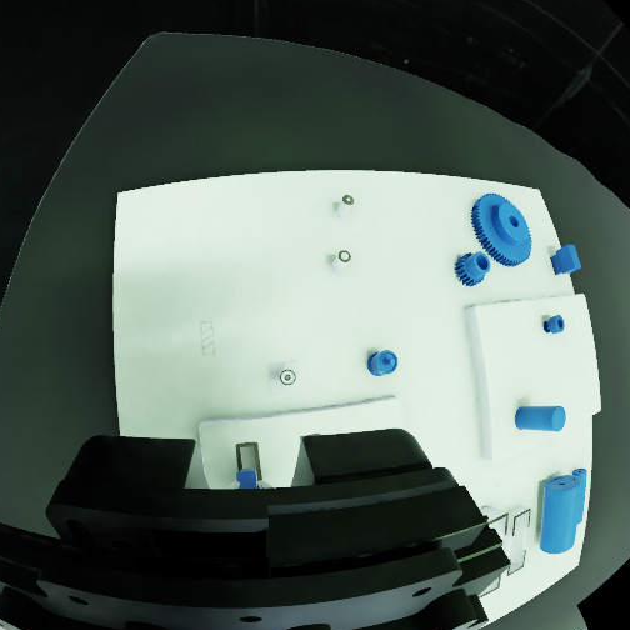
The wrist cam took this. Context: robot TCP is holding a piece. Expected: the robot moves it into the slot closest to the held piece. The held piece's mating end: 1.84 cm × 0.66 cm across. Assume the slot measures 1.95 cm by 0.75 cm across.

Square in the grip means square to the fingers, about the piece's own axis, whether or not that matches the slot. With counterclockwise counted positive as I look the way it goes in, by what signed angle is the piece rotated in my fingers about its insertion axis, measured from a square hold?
7.3°

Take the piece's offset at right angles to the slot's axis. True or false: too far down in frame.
True
